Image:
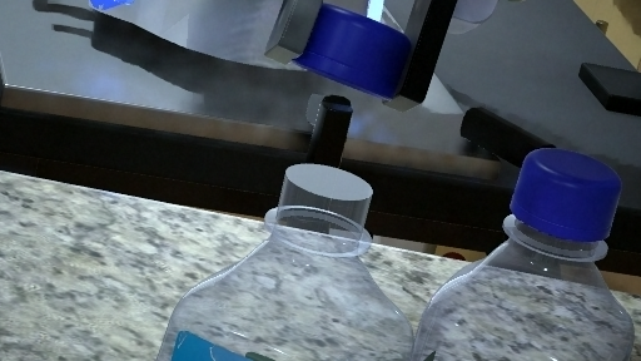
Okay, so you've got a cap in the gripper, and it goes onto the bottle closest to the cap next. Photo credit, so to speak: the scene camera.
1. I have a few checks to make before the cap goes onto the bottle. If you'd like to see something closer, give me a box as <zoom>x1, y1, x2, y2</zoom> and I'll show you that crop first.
<zoom>210, 0, 510, 300</zoom>
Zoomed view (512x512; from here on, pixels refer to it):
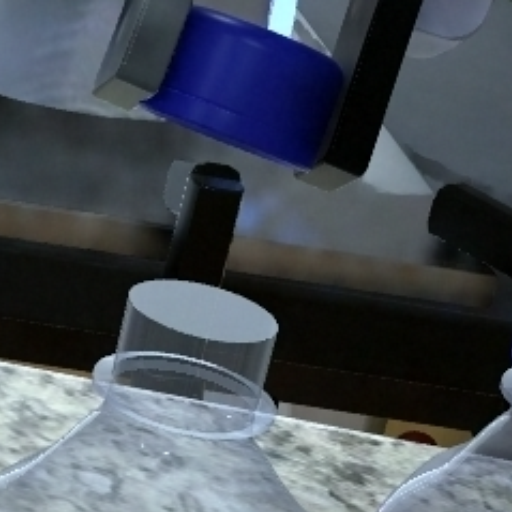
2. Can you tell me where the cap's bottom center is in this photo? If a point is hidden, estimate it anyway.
(221, 138)
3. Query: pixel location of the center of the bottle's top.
(203, 310)
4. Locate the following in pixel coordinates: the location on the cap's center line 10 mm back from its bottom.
(244, 81)
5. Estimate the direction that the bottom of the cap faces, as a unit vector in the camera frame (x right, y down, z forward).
[-0.36, 0.93, 0.01]
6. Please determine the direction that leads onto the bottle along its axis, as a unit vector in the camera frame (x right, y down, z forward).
[-0.23, 0.91, 0.34]
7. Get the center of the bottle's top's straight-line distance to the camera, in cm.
58.3 cm
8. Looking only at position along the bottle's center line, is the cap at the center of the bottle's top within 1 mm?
no
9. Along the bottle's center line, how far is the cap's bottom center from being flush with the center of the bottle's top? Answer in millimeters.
26.4 mm
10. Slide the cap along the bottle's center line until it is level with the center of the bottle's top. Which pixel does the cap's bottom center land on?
(184, 287)
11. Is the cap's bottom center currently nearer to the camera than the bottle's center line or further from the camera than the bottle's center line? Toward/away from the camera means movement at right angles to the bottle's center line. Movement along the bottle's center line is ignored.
further
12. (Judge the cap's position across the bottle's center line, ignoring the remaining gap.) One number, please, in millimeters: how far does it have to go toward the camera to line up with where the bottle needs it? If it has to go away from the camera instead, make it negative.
+8.4 mm
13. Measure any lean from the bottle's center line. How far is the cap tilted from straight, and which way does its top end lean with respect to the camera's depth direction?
19 degrees, top end away from the camera
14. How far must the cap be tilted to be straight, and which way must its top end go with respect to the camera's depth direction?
19 degrees, top end toward the camera
